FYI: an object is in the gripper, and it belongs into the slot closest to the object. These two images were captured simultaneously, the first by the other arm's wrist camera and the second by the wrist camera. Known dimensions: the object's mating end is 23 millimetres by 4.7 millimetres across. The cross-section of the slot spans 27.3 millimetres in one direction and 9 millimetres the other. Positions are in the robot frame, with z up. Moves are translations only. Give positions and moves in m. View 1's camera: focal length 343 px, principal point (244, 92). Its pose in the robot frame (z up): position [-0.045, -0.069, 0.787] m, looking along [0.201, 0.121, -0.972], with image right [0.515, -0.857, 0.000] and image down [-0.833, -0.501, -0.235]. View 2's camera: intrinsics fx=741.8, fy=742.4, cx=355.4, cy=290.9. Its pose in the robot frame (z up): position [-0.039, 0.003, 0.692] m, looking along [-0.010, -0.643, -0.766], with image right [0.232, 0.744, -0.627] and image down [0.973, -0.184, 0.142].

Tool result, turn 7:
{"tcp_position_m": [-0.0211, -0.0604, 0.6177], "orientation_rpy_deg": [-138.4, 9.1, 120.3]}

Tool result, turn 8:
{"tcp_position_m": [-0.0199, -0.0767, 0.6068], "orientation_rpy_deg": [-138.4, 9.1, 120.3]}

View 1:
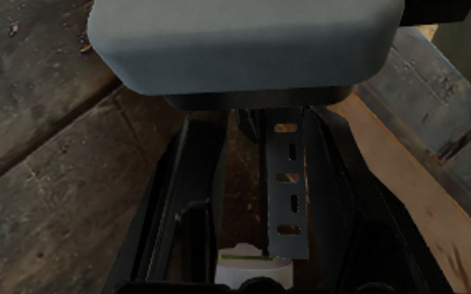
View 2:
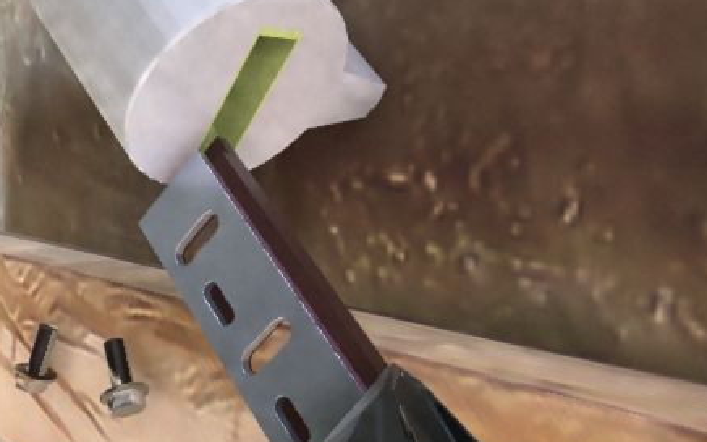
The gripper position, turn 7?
[-0.0211, -0.0604, 0.6177]
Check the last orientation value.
[-138.4, 9.1, 120.3]
